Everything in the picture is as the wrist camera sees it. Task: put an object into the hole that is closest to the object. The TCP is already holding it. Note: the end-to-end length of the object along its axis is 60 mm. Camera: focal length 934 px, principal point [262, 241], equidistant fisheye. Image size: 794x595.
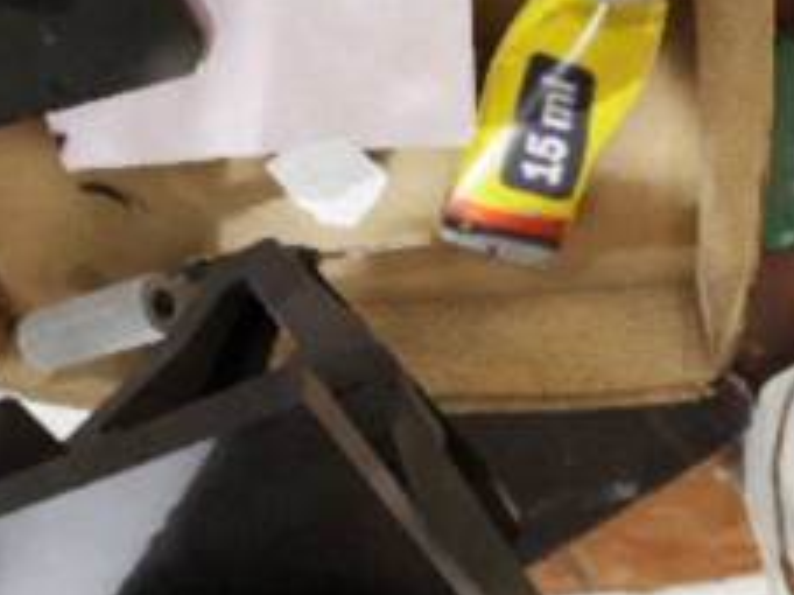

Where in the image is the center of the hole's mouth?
[163, 303]

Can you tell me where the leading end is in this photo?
[192, 272]

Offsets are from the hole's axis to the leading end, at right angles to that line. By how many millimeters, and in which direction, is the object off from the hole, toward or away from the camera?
7.6 mm away from the camera

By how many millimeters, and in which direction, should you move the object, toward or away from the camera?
7.6 mm toward the camera

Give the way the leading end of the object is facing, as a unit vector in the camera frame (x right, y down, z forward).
[-0.79, 0.12, 0.60]

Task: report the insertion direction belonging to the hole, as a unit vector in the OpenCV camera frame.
[-0.81, 0.27, 0.52]

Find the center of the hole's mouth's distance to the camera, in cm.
20.9 cm

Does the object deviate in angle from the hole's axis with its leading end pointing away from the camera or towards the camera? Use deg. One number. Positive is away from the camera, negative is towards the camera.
5

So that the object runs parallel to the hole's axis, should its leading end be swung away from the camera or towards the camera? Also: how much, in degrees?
5° towards

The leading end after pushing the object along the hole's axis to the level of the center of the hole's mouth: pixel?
[176, 277]

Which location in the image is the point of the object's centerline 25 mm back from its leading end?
[281, 260]

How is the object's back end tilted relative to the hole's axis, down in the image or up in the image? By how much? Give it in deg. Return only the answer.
8° down

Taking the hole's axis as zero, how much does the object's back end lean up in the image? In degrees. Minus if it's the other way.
-8

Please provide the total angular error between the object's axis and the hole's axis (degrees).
10
